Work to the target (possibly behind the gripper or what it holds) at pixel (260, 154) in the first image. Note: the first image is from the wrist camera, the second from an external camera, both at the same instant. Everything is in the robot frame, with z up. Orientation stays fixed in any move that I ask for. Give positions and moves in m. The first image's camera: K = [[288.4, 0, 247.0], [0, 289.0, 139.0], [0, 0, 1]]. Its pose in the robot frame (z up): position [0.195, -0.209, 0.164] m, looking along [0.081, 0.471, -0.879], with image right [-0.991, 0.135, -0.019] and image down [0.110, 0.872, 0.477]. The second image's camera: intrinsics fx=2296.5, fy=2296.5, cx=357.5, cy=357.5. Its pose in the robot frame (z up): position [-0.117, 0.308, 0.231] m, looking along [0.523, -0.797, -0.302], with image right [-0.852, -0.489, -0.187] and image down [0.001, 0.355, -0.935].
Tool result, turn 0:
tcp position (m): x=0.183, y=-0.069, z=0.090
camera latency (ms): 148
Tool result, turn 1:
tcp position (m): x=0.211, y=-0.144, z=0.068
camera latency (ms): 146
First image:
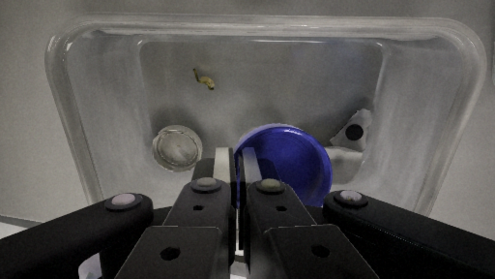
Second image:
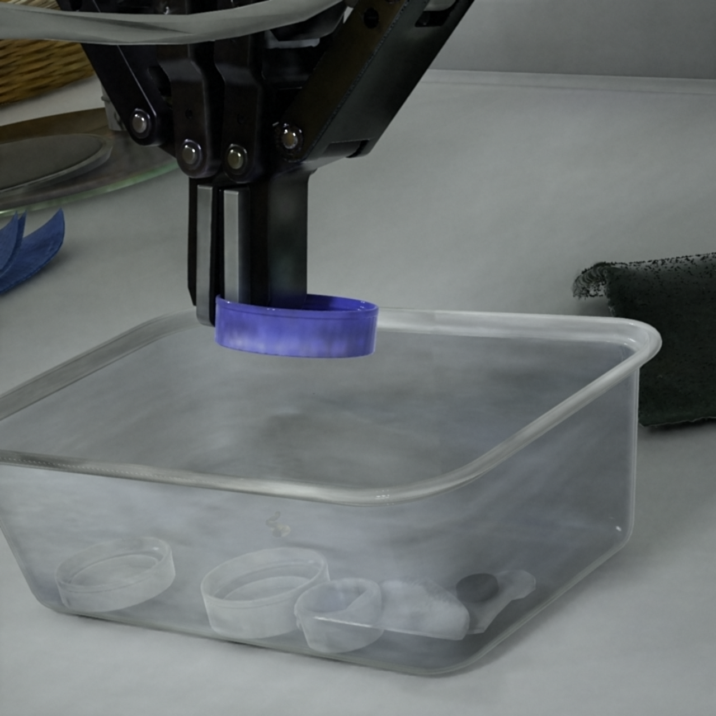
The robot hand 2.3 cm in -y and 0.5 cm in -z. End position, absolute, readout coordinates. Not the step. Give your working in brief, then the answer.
Now at x=0.211, y=-0.144, z=0.068
Move by x=0.000, y=-0.023, z=-0.005
x: 0.211 + 0.000 = 0.211
y: -0.144 - 0.023 = -0.167
z: 0.068 - 0.005 = 0.063
So: x=0.211, y=-0.167, z=0.063
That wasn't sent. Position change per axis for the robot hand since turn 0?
x=0.028, y=-0.075, z=-0.022
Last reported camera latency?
146 ms
